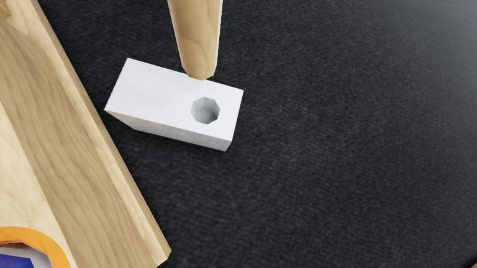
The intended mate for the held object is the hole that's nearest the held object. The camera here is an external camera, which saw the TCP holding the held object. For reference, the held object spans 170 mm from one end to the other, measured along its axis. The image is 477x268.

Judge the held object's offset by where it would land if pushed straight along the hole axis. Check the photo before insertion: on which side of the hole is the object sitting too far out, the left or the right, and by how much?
The left, 1.0 mm
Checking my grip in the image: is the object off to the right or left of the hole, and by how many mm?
Left, 1.0 mm
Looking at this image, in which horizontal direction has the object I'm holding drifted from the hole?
To the left.
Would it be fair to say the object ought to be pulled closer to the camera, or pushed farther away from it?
pulled
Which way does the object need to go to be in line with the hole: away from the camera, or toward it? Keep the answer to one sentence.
It needs to go toward the camera.
